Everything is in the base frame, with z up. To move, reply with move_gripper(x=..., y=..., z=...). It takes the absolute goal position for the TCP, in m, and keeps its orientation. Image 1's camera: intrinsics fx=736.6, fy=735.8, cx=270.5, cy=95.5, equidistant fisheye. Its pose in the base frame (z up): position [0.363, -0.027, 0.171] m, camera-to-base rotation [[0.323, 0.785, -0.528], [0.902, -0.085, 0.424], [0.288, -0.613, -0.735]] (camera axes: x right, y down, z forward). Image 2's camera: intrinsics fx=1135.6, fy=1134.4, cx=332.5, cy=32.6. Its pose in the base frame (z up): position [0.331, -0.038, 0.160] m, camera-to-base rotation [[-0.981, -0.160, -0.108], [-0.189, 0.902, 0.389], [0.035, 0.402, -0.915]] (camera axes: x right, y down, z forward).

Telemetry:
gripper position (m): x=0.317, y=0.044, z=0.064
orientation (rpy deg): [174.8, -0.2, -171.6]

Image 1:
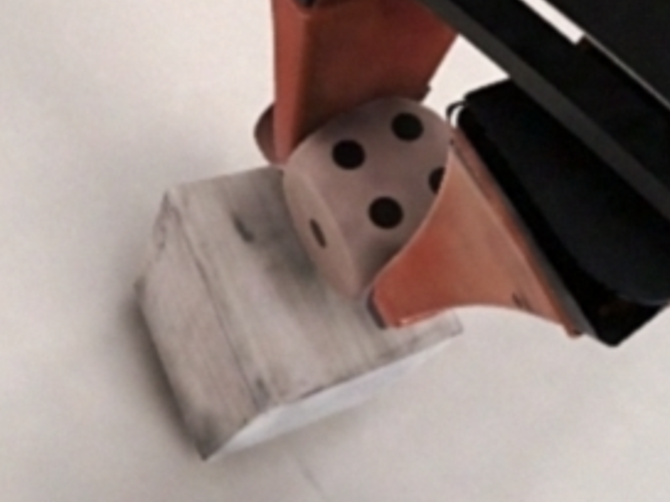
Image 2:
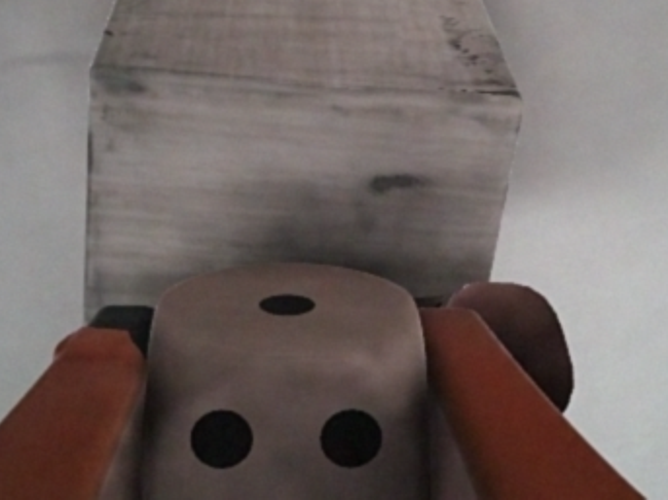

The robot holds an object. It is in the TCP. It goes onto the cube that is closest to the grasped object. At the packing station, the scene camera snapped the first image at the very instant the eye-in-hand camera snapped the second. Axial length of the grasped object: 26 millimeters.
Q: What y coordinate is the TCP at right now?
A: 0.044 m
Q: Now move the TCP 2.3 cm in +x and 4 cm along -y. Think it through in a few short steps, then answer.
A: Now at x=0.317, y=0.044, z=0.064
Move by x=0.023, y=-0.040, z=0.000
x: 0.317 + 0.023 = 0.340
y: 0.044 - 0.040 = 0.004
z: 0.064 + 0.000 = 0.064
=> move_gripper(x=0.340, y=0.004, z=0.064)
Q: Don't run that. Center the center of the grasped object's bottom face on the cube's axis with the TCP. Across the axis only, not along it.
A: move_gripper(x=0.318, y=0.036, z=0.064)
